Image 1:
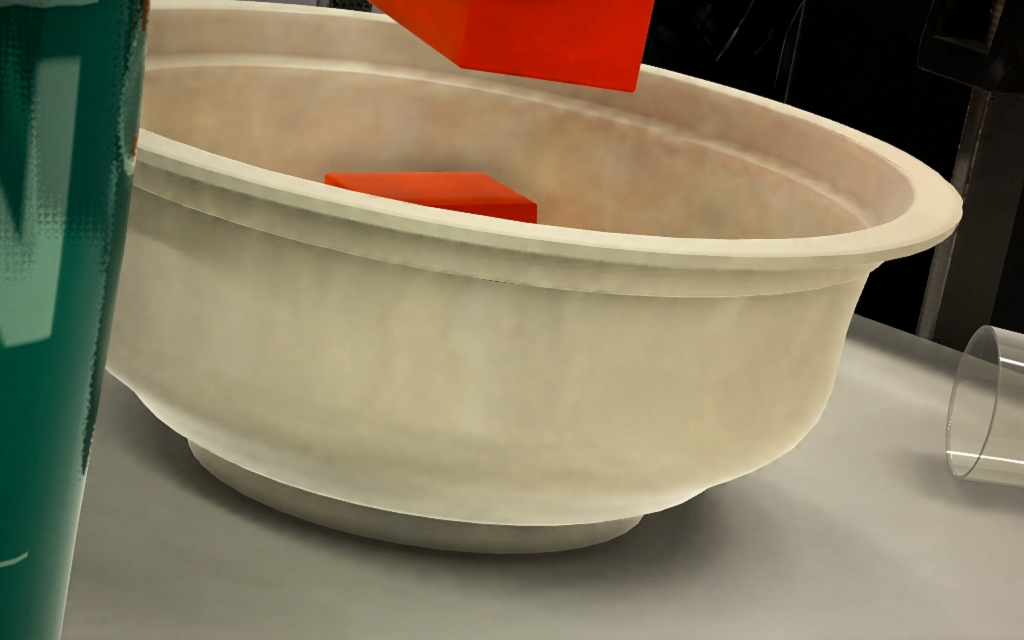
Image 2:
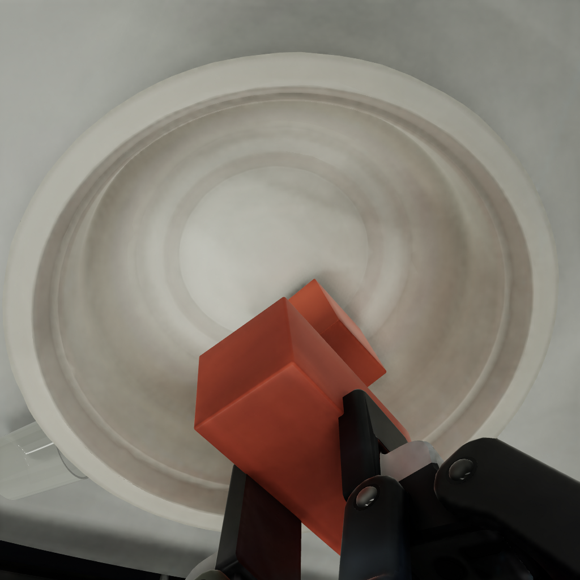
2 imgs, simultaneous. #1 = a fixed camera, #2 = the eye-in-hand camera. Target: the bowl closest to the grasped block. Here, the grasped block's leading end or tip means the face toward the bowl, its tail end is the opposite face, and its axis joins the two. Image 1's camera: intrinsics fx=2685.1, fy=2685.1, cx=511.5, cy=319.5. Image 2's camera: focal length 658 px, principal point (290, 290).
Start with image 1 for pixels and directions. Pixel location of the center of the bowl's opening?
(476, 111)
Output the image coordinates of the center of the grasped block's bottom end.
(488, 42)
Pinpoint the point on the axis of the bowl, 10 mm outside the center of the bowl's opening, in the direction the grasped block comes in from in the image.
(486, 49)
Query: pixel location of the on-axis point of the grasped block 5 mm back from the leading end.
(494, 12)
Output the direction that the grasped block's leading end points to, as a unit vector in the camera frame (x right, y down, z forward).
[-0.20, 0.95, 0.24]
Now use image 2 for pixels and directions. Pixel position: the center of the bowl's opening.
(290, 340)
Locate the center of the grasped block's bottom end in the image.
(308, 395)
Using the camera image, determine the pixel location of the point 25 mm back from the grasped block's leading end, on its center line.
(317, 458)
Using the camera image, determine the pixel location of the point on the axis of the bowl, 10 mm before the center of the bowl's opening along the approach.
(294, 359)
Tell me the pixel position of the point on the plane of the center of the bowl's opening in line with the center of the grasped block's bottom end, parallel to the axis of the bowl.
(304, 376)
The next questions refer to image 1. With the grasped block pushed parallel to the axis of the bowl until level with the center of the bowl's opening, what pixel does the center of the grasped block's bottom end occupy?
(479, 95)
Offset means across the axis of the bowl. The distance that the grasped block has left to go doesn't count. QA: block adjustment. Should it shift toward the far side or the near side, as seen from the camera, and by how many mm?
Near side, 13.5 mm
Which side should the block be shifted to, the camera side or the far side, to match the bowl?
The camera side, 13.5 mm.
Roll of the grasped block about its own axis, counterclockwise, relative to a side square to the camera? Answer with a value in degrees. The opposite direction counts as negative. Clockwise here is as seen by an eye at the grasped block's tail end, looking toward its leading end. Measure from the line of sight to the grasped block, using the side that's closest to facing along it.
20
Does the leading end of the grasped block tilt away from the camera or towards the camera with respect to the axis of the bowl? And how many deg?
towards, 1°
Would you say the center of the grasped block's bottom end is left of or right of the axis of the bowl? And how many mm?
right, 0.1 mm
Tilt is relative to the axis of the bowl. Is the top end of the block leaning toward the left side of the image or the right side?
Right side
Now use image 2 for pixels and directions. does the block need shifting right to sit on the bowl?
no
